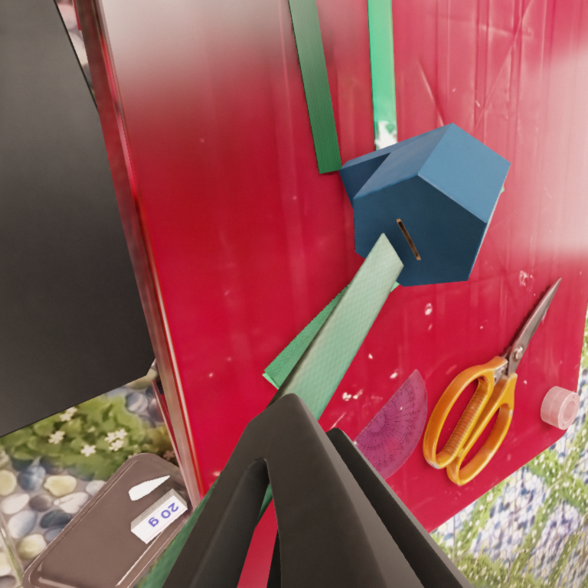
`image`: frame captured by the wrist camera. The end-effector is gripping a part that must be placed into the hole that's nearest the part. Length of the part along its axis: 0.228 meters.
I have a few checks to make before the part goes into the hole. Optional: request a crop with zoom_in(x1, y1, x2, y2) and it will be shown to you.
zoom_in(250, 190, 500, 440)
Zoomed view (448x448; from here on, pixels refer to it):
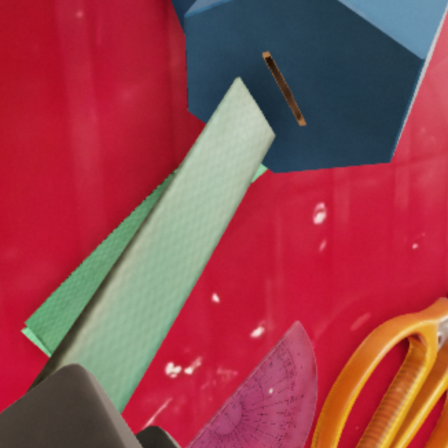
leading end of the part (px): (257, 106)
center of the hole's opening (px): (285, 89)
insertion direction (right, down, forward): [0.53, -0.68, 0.50]
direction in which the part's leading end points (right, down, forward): [0.55, -0.68, 0.49]
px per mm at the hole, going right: 4.8
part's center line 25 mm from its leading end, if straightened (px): (206, 190)
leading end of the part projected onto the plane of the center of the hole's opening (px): (276, 75)
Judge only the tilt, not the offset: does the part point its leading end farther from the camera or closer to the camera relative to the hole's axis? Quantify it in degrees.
0.0°
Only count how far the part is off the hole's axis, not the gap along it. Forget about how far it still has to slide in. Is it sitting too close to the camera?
Yes
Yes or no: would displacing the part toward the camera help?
No
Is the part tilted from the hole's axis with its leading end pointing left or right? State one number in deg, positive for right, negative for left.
+0.7
